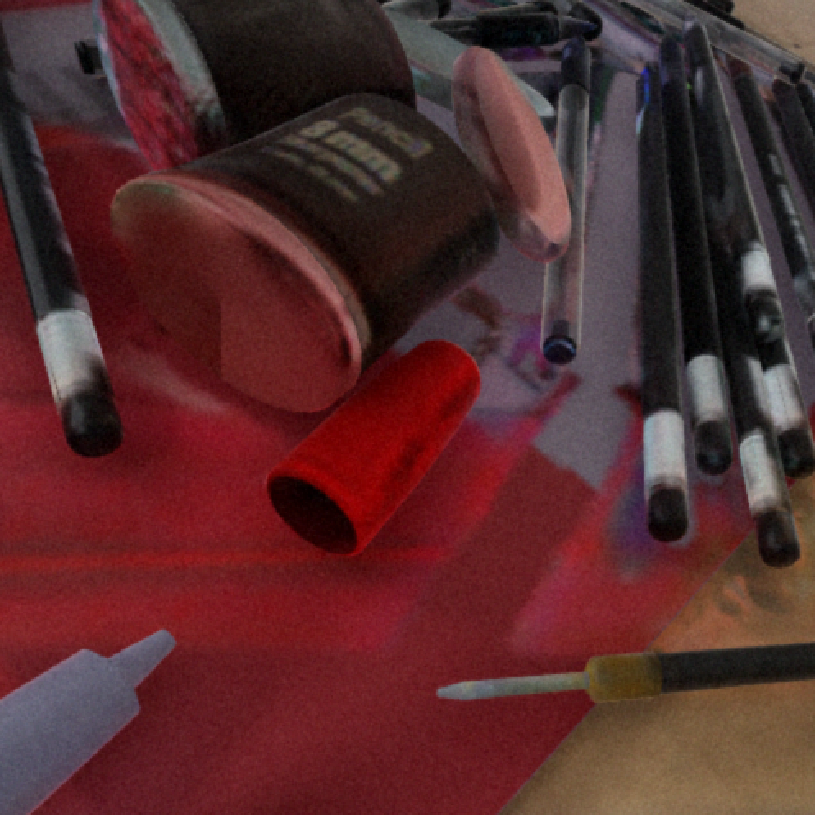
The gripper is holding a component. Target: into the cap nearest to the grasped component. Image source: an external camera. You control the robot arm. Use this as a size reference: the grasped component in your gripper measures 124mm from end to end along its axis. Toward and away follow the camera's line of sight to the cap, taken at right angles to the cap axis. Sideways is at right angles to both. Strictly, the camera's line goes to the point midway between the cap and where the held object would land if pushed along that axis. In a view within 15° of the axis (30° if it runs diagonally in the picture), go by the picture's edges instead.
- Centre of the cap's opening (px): [312, 515]
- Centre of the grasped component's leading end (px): [169, 637]
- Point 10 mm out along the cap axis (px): [259, 570]
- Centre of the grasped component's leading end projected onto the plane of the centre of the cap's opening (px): [305, 500]
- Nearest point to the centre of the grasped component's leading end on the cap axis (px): [179, 653]
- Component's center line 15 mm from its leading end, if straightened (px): [50, 757]
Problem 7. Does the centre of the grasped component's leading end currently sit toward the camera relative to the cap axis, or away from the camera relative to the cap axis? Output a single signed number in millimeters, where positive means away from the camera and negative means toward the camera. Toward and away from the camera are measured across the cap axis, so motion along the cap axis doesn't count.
-2.3
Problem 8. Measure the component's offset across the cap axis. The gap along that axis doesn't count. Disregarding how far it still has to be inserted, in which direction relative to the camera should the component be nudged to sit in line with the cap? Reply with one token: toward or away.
away
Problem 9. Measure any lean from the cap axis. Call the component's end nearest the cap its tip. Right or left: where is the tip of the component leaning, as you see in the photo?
right
